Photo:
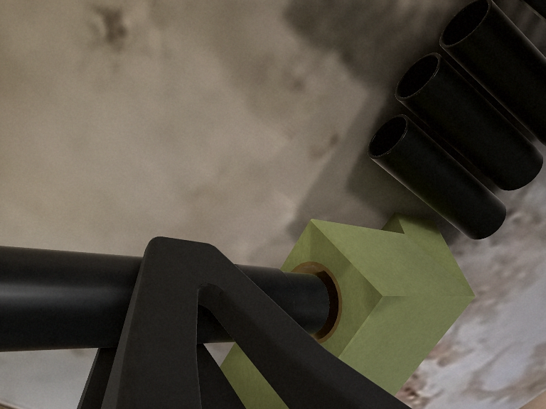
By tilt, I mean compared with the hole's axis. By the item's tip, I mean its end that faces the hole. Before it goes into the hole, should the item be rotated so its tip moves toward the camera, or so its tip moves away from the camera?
It should be rotated so its tip moves away from the camera.

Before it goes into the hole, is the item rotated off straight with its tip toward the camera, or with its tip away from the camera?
It's rotated with its tip toward the camera.

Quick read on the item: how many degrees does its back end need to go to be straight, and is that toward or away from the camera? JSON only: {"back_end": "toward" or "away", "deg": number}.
{"back_end": "toward", "deg": 4}

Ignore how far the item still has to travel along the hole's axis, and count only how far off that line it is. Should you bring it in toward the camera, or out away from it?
Out away from it

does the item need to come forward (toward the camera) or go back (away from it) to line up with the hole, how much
back, 6.5 mm
